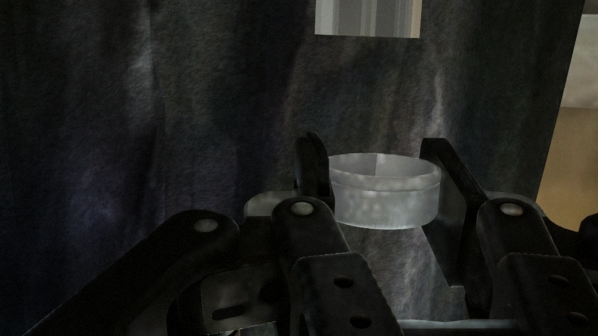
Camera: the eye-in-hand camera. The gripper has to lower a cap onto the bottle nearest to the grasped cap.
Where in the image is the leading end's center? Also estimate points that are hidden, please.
(380, 164)
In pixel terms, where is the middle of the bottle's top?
(367, 36)
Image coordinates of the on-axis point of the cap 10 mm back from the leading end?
(377, 204)
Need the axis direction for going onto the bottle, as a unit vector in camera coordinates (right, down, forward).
[0.03, -0.98, -0.20]
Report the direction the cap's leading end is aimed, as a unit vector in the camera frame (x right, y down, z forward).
[0.03, -0.98, -0.21]
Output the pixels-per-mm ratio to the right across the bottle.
4.5
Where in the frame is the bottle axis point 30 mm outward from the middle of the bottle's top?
(360, 167)
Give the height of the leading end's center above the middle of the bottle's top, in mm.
29.8
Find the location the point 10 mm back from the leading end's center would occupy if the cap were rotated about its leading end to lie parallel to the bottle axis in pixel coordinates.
(377, 204)
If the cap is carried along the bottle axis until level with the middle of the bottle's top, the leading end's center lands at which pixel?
(387, 37)
